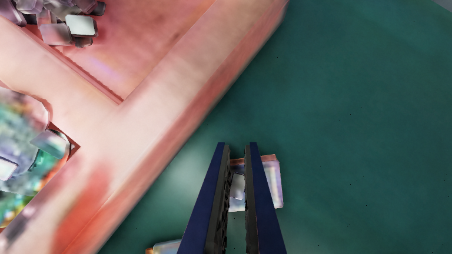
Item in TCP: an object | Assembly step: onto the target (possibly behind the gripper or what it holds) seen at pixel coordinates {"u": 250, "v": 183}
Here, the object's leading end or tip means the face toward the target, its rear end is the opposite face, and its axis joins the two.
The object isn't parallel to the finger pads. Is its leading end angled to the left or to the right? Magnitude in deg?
Unclear from this view: somewhere between 27 degrees left and 20 degrees right. A closer look or another angle would help.
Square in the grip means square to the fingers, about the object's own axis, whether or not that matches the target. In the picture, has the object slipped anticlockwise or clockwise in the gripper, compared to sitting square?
clockwise
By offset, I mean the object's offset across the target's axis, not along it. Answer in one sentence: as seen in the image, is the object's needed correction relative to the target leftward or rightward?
Its needed correction is rightward.
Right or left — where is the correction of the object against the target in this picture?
Right
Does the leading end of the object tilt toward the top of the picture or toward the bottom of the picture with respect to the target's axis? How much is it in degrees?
Hard to tell from this view: probably between 39 degrees up and 5 degrees down. A closer look or another angle would help.
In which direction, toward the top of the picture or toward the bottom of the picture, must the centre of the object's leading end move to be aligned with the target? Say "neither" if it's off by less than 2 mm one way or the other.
neither
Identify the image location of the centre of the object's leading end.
(238, 185)
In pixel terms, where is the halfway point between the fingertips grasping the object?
(237, 164)
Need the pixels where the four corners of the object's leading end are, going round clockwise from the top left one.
(233, 171), (248, 175), (242, 199), (227, 195)
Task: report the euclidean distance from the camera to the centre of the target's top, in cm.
10.5 cm
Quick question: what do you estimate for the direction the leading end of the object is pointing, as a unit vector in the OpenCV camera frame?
[0.10, 0.17, 0.98]
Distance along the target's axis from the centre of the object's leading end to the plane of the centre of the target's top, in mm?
Hard to tell from nearly end-on: roughly 2 to 13 mm. A look from the side would help.
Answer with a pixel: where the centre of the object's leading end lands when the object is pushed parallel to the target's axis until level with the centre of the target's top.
(237, 184)
